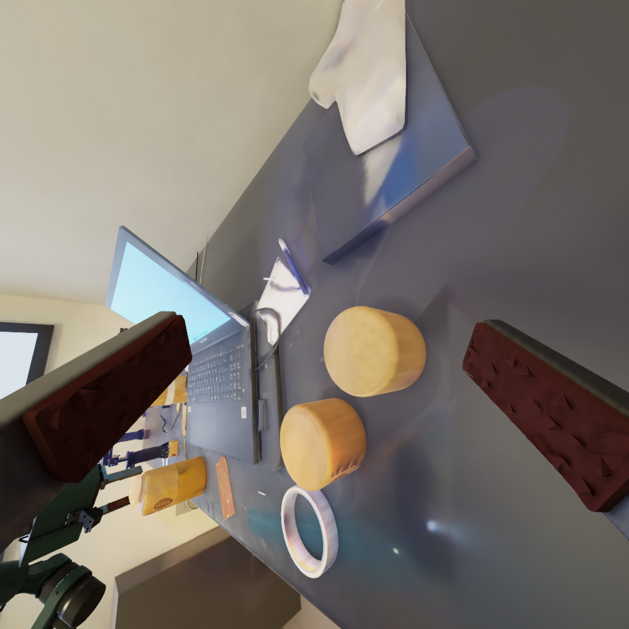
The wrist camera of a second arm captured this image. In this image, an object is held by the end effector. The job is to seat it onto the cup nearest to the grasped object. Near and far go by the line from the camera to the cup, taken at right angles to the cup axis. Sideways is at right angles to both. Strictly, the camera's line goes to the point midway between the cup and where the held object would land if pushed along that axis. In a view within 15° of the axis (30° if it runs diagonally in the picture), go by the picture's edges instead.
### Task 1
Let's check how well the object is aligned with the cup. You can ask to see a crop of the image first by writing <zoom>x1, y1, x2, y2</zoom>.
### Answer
<zoom>90, 450, 200, 560</zoom>
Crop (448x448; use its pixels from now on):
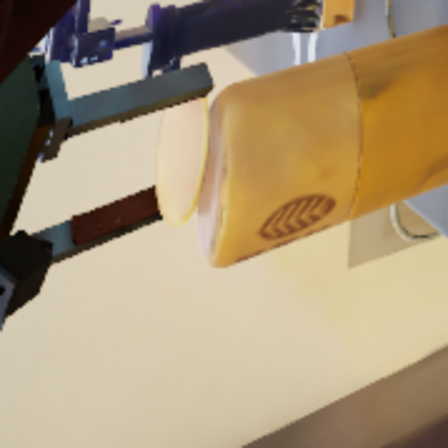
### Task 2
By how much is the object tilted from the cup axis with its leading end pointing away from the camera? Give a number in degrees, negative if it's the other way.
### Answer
10
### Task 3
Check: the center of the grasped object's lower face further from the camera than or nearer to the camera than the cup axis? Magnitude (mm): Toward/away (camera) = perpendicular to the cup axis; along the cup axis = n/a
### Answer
Hard to tell from this view: somewhere between 2.0 mm nearer and 28.0 mm further. A closer look or another angle would help.
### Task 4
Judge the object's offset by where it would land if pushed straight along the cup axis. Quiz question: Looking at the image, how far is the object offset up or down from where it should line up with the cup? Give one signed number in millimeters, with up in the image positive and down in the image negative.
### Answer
+18.9 mm
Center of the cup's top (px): (207,179)
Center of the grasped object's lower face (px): (185,146)
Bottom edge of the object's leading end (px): (181,224)
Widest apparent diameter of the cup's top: 162 px
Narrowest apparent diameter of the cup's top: 24 px
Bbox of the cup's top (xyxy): [195, 100, 221, 262]
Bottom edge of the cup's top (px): (203,262)
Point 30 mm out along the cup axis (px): (137,201)
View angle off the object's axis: 73 degrees
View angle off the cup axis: 81 degrees
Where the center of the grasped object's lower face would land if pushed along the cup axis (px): (204,140)
